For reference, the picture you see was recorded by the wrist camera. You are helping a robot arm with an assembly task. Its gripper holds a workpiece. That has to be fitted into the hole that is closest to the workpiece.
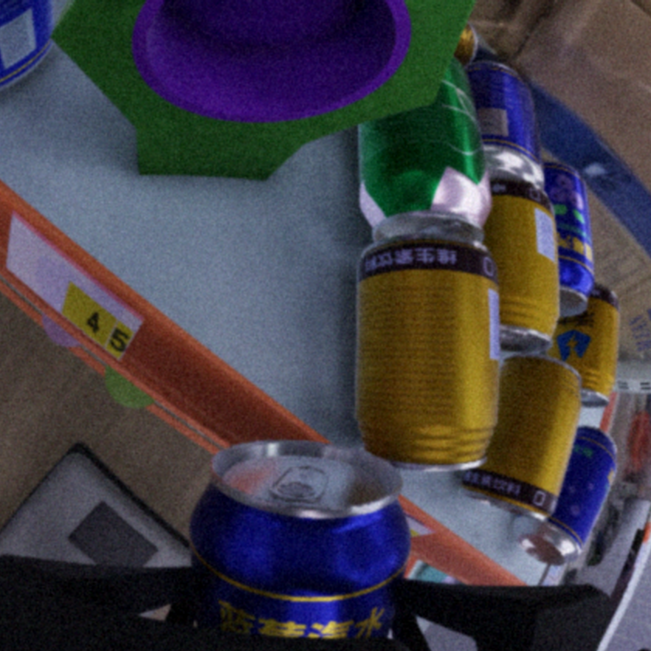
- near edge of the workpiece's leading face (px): (310, 507)
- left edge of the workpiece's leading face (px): (211, 456)
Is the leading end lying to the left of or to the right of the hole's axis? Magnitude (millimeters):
right, 1 mm
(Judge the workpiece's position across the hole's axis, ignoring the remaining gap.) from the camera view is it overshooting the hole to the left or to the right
to the right
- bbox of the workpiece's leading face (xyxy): [208, 439, 403, 507]
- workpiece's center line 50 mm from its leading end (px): (294, 602)
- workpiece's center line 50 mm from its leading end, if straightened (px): (320, 605)
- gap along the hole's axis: 116 mm
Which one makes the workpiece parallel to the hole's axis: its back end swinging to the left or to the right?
right
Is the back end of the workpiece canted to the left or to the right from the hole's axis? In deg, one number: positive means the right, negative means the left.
-10
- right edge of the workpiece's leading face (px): (399, 470)
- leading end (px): (306, 465)
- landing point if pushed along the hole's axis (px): (278, 96)
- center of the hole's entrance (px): (272, 49)
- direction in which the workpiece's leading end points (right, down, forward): [0.09, -0.99, -0.14]
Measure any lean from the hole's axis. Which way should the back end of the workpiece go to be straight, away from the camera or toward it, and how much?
Toward the camera, 3 degrees.
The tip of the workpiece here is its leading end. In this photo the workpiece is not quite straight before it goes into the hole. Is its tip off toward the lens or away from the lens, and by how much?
Toward the lens, 3°
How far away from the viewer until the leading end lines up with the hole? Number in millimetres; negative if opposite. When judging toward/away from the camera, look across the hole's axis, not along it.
-22
